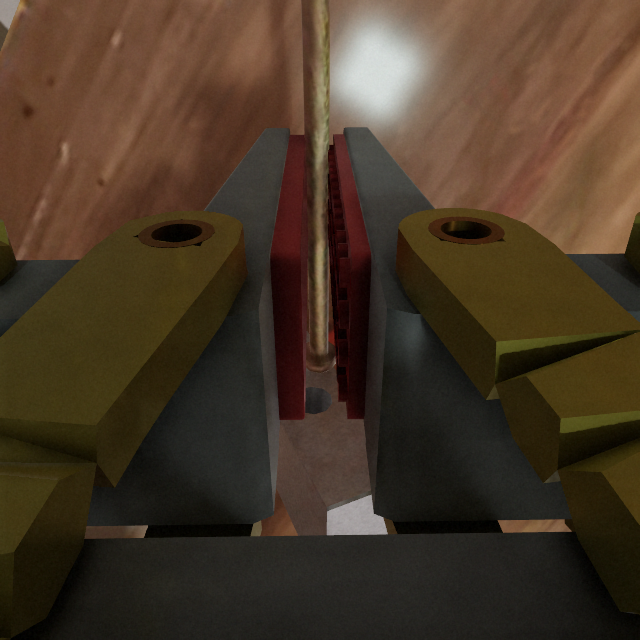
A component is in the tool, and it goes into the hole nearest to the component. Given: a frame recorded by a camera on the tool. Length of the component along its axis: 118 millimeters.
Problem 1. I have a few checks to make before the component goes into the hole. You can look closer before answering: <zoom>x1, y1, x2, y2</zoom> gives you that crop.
<zoom>180, 220, 420, 460</zoom>
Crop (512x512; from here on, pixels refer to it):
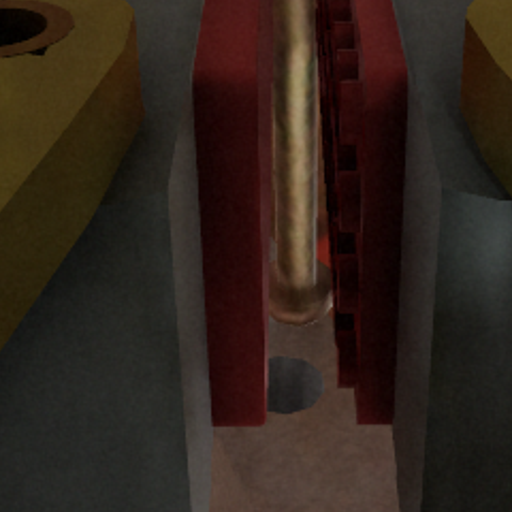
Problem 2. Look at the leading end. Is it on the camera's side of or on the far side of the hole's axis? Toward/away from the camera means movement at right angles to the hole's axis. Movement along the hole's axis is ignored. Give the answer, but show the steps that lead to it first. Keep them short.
Leading end at (296, 304), hole at (282, 384)
Gap along the axis ≈ 12.0 mm
Pushed straight in, it lands at (296, 380)
Its miss has a component of 3.7 px away from the camera
Scale that way ≈ 5.55 px/mm
Offset = 3.7 / 5.55 = 0.7 mm
So: Far side
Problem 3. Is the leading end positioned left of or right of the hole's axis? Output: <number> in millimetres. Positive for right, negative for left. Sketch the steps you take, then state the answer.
Leading end at (296, 304), hole at (282, 384)
Gap along the axis ≈ 12.0 mm
Pushed straight in, it lands at (296, 380)
Its miss has a component of 13.7 px right
Scale that way ≈ 8.12 px/mm
Offset = 13.7 / 8.12 = 1.7 mm
So: +1.7
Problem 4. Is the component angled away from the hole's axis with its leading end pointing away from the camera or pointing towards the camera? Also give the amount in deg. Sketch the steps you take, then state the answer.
If it were straight, the component would be seen about 51° from end-on
It's seen about 44° from end-on
Its tail end leans 51 - 44 = 7° towards the camera, so its leading end points away from the camera
So: Away, 7°
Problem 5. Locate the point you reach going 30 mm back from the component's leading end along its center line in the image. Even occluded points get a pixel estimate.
(294, 95)
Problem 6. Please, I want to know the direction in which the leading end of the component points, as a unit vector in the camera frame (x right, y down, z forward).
[0.01, 0.75, 0.66]
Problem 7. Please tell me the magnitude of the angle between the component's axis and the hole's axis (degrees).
7°
